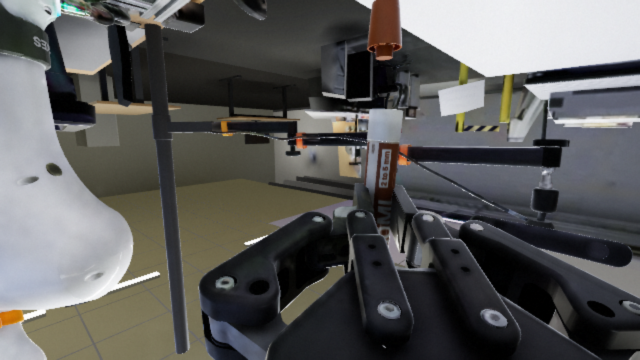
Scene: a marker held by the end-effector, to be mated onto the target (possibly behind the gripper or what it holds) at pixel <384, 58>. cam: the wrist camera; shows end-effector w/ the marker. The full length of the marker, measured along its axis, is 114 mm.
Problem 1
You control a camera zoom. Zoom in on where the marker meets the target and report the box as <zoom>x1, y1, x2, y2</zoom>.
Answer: <zoom>300, 0, 460, 160</zoom>
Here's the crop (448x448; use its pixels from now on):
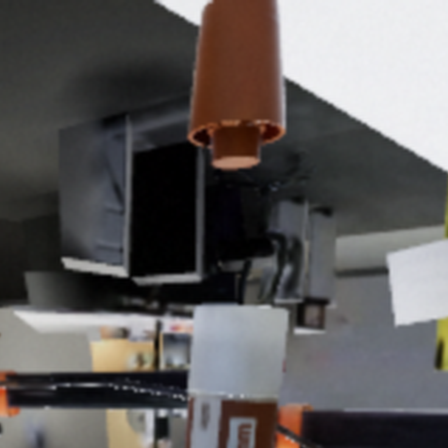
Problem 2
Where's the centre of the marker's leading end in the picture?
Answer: (241, 307)
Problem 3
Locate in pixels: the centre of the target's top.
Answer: (235, 163)
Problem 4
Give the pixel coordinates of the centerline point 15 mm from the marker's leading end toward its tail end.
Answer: (234, 385)
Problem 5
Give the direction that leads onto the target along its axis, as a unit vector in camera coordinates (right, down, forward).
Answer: [-0.01, -0.99, -0.16]
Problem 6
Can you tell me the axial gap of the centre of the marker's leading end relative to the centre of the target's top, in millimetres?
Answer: 28.5
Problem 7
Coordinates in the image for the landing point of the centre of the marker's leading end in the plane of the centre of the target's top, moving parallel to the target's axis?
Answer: (246, 152)
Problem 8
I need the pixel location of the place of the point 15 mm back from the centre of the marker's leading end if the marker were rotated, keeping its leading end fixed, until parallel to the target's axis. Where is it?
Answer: (239, 386)
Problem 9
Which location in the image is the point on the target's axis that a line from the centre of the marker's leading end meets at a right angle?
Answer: (231, 310)
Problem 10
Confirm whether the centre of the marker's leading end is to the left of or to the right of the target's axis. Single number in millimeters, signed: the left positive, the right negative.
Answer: -1.9
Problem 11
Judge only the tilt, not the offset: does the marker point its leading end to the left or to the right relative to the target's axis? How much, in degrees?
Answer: 4 deg right
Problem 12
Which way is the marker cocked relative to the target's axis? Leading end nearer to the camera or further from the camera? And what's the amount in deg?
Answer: 1 deg nearer
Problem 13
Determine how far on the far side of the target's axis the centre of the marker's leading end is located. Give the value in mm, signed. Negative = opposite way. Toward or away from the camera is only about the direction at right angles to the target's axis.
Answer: -7.5
